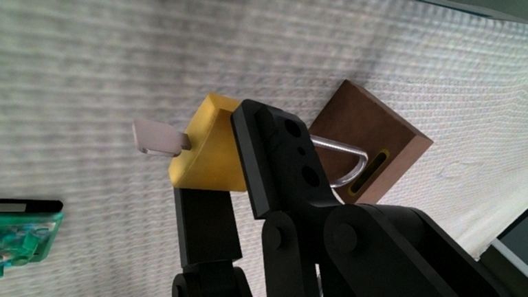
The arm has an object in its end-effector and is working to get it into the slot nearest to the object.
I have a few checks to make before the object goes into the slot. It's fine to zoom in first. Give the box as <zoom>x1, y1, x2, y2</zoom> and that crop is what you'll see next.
<zoom>180, 37, 440, 297</zoom>
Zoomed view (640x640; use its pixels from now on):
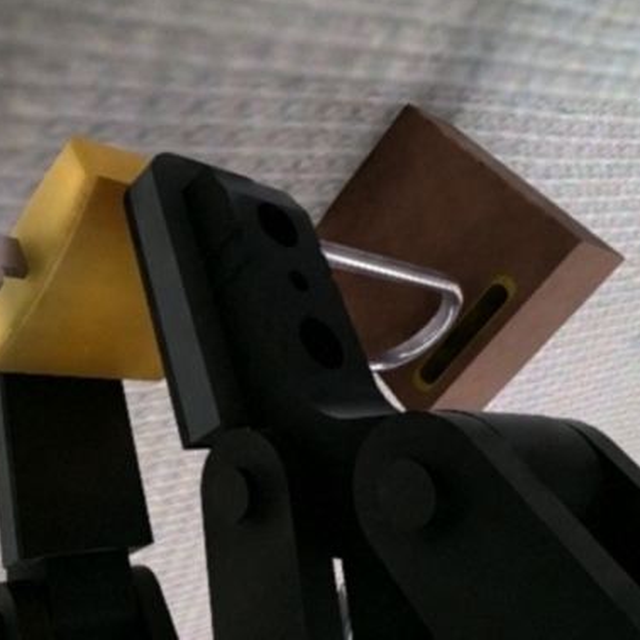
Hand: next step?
Roll the object 3 degrees counterclockwise, as seen from its back end. Then push it straight in.
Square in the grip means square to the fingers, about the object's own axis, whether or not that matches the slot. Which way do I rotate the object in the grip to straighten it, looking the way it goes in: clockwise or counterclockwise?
clockwise
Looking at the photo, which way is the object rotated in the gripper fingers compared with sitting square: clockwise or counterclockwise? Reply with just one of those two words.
counterclockwise
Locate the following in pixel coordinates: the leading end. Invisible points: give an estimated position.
(440, 330)
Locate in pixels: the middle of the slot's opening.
(462, 335)
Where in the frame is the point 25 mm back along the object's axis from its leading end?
(373, 319)
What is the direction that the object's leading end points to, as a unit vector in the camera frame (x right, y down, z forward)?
[0.76, 0.15, 0.63]
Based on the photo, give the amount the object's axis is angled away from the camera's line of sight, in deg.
33
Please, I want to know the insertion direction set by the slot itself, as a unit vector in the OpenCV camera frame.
[0.77, 0.16, 0.62]
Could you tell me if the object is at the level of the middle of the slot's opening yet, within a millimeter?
no
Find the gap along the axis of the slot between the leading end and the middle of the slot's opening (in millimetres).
9.1
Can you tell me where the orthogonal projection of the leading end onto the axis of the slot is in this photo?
(440, 331)
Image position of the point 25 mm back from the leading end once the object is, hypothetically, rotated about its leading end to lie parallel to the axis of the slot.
(372, 318)
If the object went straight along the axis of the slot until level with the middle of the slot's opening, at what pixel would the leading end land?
(462, 335)
